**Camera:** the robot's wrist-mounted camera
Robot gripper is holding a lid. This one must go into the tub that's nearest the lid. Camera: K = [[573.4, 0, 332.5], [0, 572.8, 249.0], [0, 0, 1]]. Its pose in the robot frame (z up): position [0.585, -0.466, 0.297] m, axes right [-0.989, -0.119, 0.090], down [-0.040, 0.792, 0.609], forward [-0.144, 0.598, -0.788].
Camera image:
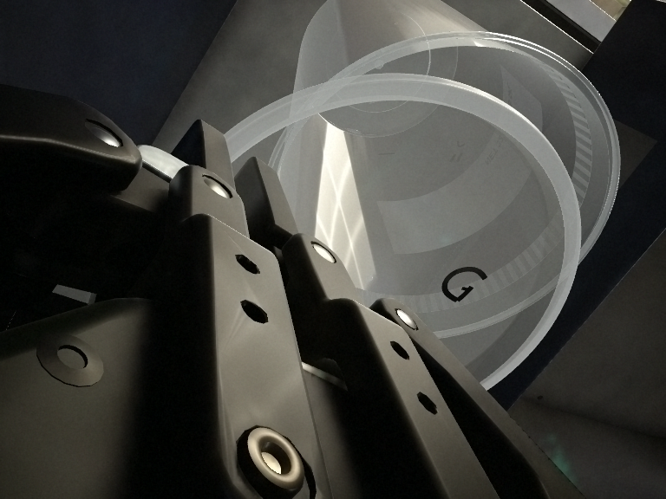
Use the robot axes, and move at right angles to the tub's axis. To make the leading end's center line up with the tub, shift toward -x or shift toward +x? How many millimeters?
-x, 28.2 mm
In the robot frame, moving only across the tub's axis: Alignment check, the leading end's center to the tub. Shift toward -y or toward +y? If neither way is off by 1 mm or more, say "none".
-y
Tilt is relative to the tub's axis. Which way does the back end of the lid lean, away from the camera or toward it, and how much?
Toward the camera, 2.9 degrees.
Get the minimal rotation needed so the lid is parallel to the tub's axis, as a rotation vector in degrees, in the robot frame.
[-5, 3, 0]
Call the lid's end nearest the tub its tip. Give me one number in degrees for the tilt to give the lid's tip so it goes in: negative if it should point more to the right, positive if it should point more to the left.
-4.7°
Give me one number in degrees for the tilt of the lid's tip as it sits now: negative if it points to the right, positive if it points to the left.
+4.7°
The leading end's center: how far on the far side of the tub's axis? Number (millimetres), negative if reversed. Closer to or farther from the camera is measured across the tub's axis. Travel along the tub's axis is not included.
-10.6
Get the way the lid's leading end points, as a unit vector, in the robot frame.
[0.05, 0.08, -1.00]
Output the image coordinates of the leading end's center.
(369, 277)
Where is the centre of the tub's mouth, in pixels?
(440, 214)
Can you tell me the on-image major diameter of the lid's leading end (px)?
379 px
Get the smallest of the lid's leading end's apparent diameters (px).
302 px
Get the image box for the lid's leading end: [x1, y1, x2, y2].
[177, 93, 548, 405]
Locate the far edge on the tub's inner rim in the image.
(469, 325)
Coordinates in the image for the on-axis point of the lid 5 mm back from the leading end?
(372, 288)
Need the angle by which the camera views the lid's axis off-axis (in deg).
38.1°
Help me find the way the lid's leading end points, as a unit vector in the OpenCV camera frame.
[-0.15, -0.54, 0.83]
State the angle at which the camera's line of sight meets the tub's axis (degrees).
37.5°
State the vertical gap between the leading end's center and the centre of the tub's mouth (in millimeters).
31.4 mm
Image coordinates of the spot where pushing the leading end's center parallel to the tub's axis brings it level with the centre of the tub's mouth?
(355, 214)
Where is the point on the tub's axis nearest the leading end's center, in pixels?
(466, 276)
